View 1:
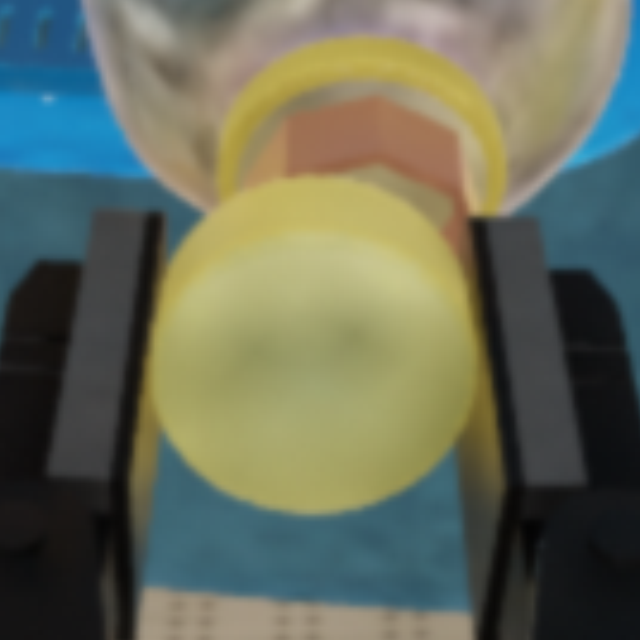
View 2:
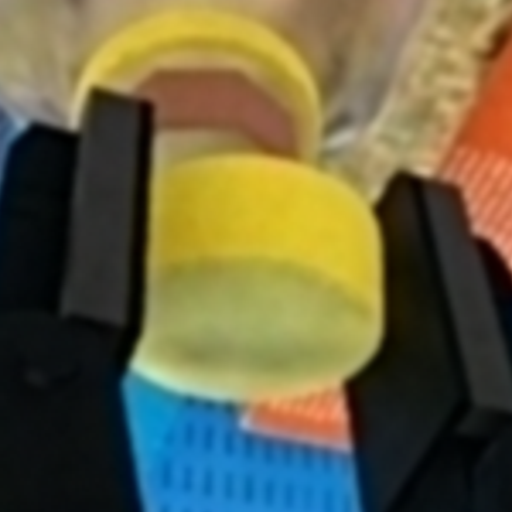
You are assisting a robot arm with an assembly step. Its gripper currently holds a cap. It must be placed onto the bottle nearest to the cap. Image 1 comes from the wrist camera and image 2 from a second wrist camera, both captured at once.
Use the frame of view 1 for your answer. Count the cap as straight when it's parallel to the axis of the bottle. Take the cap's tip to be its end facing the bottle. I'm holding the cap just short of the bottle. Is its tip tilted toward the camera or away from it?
Away from the camera.
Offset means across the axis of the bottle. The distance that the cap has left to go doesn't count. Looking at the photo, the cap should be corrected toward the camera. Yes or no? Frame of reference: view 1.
Yes
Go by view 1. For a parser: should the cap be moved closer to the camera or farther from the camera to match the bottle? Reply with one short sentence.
It should be moved closer to the camera.
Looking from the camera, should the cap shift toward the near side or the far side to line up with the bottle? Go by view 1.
Near side
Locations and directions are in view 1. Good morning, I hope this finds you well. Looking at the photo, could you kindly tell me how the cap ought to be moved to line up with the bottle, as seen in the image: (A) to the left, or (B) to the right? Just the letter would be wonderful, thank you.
B
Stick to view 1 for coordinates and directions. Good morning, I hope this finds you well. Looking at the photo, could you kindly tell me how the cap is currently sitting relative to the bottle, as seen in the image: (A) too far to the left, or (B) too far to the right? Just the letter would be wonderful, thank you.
A
